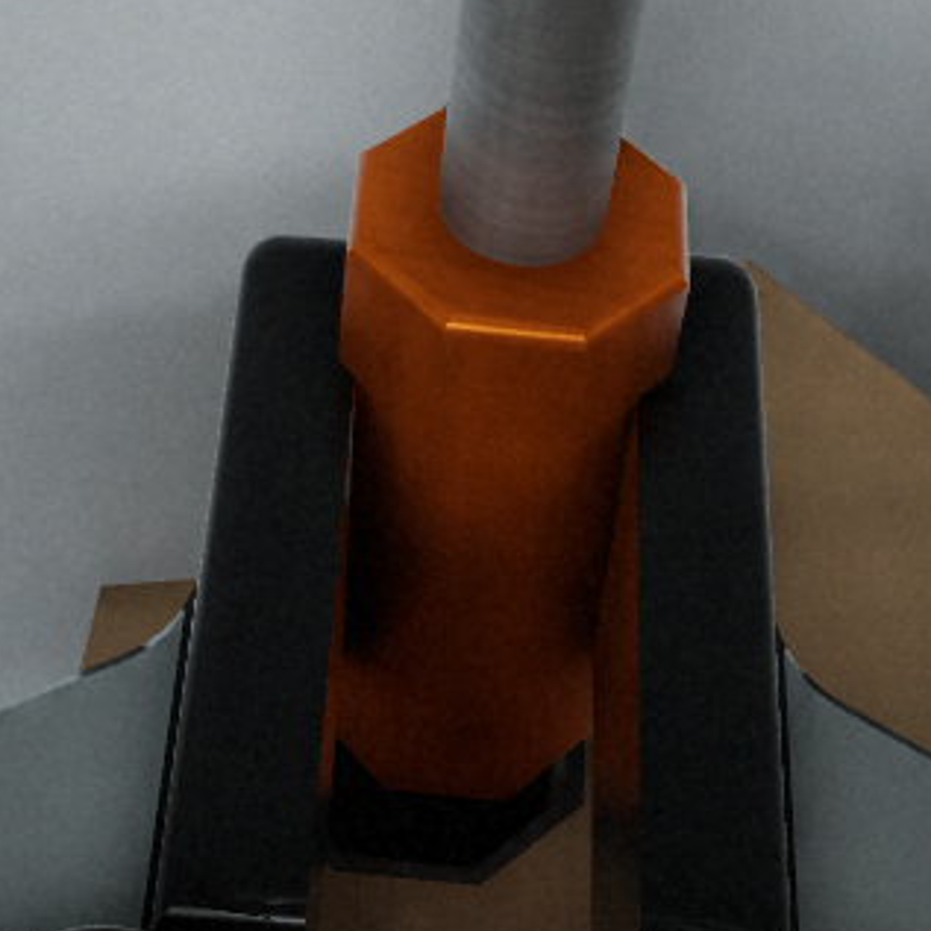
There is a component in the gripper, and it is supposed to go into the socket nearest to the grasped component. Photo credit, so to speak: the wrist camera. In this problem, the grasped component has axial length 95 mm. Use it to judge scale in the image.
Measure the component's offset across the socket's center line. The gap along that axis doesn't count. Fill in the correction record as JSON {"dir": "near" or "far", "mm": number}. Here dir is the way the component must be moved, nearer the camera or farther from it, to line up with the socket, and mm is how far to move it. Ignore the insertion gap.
{"dir": "near", "mm": 2}
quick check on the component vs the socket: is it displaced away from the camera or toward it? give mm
away from the camera, 2 mm
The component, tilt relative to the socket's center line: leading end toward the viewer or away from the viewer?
away
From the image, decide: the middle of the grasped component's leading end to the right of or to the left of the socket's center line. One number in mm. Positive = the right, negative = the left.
2
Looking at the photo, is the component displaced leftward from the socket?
No
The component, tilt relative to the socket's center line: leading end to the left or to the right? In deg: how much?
0 degrees
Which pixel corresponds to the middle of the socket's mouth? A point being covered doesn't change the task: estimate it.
(417, 727)
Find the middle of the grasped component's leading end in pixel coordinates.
(451, 681)
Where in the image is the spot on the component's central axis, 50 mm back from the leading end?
(545, 46)
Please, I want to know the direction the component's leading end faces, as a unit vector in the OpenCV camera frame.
[-0.06, 0.74, 0.67]
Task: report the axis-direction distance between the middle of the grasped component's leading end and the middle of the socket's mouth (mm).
2 mm
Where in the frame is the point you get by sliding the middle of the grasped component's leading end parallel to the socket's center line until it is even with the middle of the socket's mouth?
(448, 703)
